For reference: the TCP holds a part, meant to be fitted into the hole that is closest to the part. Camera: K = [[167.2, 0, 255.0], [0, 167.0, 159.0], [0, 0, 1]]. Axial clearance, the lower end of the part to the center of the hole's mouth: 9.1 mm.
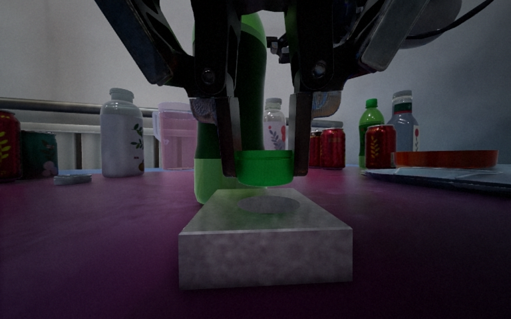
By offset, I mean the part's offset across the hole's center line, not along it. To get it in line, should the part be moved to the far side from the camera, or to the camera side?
To the camera side, 7.0 mm.
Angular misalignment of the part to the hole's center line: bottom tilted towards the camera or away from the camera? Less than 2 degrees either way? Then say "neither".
neither
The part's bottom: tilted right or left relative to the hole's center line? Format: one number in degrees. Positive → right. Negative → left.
0
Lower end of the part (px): (265, 181)
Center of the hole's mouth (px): (268, 202)
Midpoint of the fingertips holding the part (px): (264, 170)
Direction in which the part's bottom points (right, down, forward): [0.02, 1.00, 0.04]
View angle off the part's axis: 80 degrees
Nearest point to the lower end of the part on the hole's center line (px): (268, 184)
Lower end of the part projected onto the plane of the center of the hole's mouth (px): (265, 199)
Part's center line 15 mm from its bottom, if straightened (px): (264, 153)
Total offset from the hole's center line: 7.2 mm
